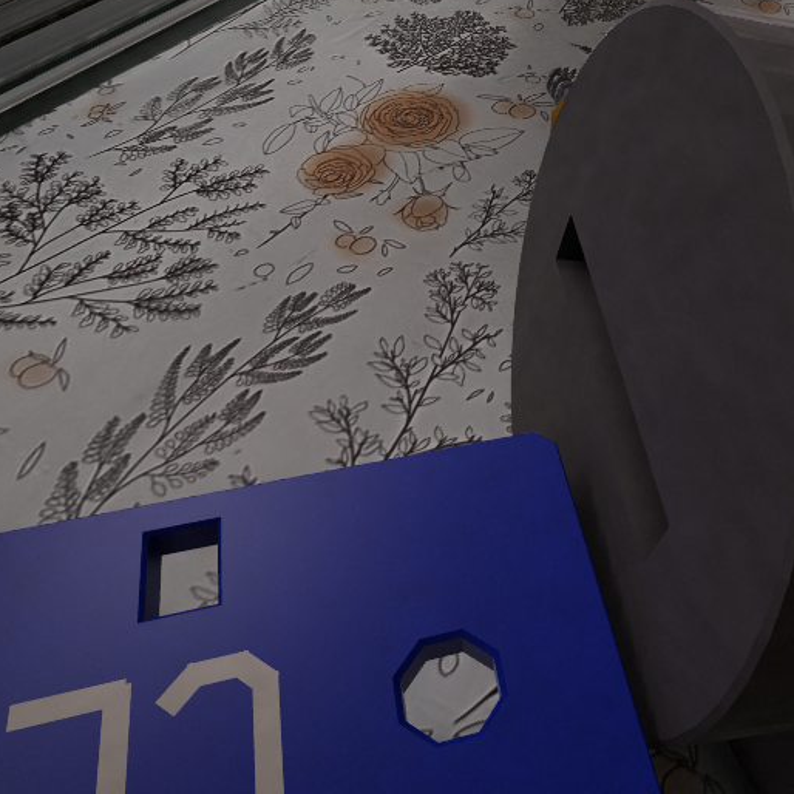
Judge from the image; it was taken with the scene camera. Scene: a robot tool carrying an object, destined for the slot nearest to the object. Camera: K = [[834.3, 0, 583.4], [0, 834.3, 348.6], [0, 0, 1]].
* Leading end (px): (602, 610)
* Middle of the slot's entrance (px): (602, 368)
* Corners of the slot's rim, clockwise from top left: (570, 213), (669, 526), (642, 566), (555, 258)
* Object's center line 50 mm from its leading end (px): (220, 703)
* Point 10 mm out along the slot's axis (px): (540, 366)
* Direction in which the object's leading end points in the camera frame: [0.96, -0.16, 0.22]
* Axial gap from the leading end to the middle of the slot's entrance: 4 mm
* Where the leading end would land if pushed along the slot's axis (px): (626, 608)
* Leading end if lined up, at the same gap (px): (579, 367)

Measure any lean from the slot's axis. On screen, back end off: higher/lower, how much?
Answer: Lower, 10°

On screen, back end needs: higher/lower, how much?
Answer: Higher, 10°

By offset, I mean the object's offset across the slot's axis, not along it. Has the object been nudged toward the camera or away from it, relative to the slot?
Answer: Toward it

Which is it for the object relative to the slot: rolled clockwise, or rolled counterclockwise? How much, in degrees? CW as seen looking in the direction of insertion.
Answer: Clockwise, 1 degree

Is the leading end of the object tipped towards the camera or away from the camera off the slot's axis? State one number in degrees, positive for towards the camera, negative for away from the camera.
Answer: 9

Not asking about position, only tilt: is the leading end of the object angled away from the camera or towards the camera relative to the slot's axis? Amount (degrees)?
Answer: Towards, 9 degrees
